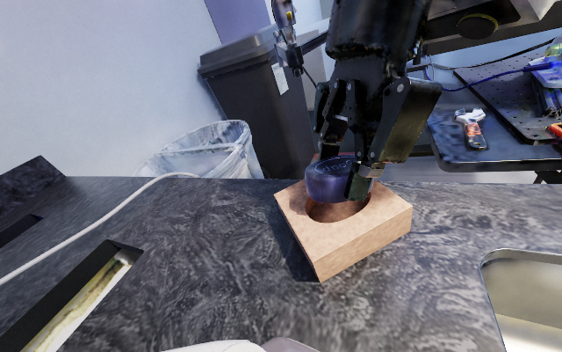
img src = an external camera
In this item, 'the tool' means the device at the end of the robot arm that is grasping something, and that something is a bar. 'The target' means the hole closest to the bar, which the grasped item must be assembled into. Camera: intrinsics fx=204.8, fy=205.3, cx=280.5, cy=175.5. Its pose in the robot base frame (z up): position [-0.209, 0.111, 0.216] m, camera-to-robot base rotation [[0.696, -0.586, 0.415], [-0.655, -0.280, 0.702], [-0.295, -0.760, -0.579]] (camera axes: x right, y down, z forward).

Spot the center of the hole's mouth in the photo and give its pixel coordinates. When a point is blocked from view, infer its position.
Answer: (337, 199)
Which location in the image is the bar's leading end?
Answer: (339, 188)
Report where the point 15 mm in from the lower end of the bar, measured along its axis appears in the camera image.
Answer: (339, 176)
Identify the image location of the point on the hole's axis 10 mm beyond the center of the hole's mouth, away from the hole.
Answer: (335, 193)
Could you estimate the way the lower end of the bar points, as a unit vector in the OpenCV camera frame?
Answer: [0.14, 0.89, 0.44]
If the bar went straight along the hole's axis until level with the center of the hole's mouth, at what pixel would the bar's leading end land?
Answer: (340, 197)
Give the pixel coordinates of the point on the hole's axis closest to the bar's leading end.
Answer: (335, 191)
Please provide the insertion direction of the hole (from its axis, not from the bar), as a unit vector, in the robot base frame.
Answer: [0.00, 0.00, -1.00]
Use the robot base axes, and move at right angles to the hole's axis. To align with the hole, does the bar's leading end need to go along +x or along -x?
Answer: -x
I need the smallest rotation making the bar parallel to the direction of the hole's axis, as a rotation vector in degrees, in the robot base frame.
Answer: [2, -14, 0]
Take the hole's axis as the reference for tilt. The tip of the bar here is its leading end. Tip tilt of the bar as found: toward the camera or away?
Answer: As found, the tip is tilted 12° toward the camera.
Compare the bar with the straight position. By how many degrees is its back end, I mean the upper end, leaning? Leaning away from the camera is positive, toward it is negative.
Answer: +12°
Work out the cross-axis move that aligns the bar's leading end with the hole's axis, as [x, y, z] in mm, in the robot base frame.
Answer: [-5.1, 1.8, 0.0]
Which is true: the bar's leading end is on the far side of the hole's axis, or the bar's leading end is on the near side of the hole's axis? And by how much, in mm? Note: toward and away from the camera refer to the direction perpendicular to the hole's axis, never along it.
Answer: 2.6 mm to the far side
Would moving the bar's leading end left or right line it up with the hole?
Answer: left
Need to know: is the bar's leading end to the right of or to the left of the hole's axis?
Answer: right
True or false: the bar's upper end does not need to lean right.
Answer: true
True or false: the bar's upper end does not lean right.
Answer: false
